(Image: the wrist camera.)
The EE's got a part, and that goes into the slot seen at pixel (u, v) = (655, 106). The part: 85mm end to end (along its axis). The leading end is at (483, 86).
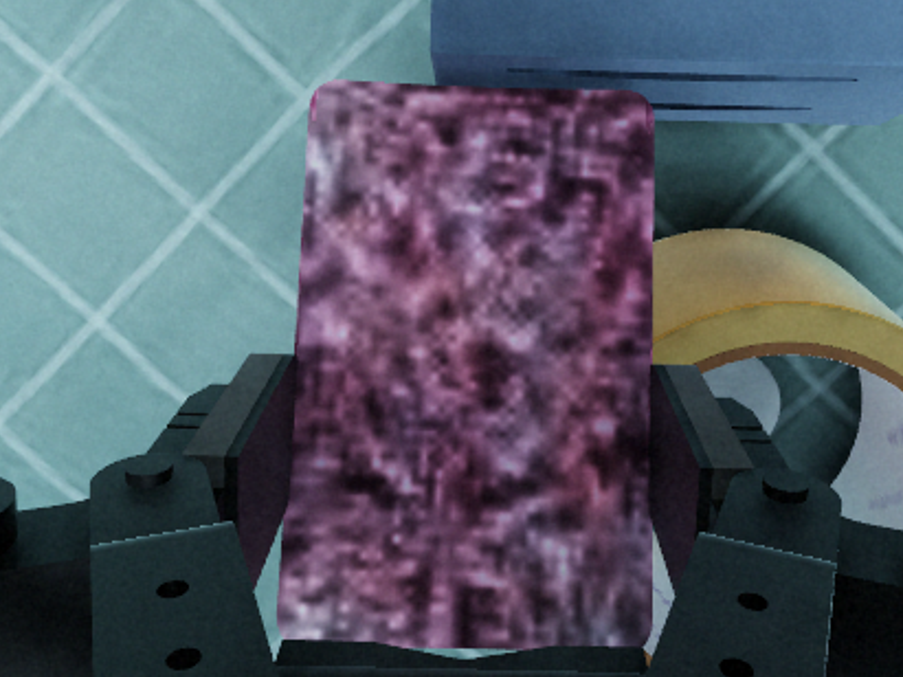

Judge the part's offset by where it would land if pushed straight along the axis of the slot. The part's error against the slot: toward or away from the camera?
Toward
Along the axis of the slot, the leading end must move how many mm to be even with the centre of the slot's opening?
1.8 mm
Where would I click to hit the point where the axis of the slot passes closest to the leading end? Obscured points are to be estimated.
(655, 115)
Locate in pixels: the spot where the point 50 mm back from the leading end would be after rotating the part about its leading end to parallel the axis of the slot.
(475, 402)
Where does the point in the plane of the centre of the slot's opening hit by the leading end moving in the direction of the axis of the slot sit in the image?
(483, 75)
